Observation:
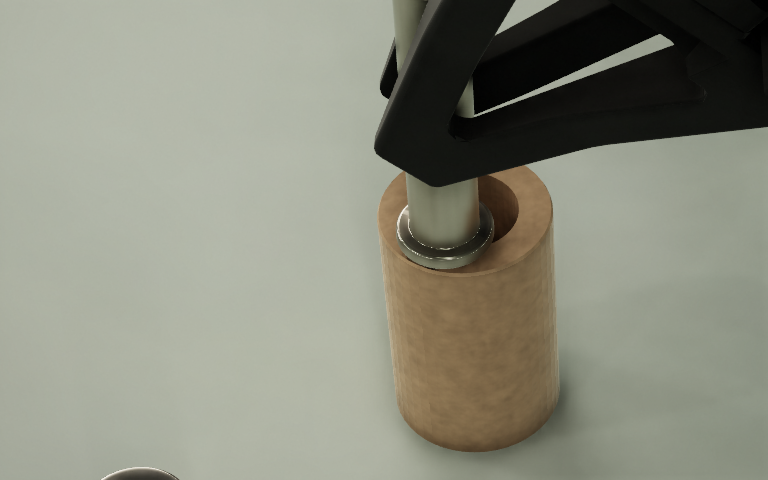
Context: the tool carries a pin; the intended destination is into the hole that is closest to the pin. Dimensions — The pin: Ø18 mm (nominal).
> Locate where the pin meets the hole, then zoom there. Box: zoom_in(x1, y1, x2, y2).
zoom_in(320, 140, 620, 440)
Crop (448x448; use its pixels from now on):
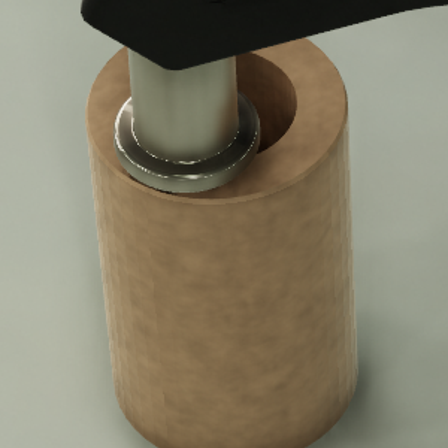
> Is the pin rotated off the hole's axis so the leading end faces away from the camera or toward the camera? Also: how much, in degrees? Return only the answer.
away, 0.2°
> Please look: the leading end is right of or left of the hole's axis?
left
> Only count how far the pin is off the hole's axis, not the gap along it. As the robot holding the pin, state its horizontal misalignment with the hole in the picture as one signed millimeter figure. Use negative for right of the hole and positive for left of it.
+3.9 mm
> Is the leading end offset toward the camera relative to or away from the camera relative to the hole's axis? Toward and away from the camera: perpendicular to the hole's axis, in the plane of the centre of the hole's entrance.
toward
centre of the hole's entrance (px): (216, 105)
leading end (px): (187, 141)
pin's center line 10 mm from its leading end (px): (183, 84)
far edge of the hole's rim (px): (211, 48)
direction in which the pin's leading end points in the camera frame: [0.06, 0.69, 0.72]
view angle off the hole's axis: 44.7°
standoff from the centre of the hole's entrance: 0.3 mm
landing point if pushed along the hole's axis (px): (187, 143)
